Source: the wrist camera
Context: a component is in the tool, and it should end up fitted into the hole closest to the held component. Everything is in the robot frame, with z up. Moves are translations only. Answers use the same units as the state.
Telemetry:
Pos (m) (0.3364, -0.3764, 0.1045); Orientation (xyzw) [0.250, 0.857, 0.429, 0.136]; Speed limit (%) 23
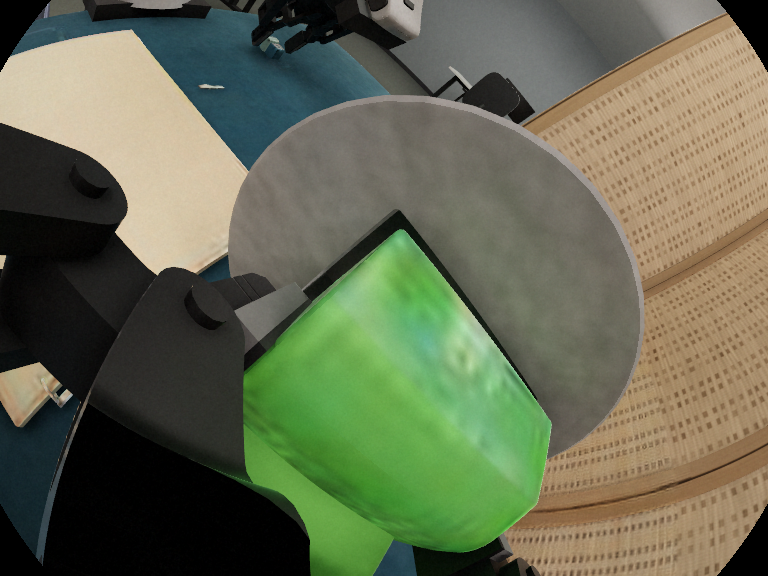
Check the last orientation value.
[0.250, 0.857, 0.429, 0.136]
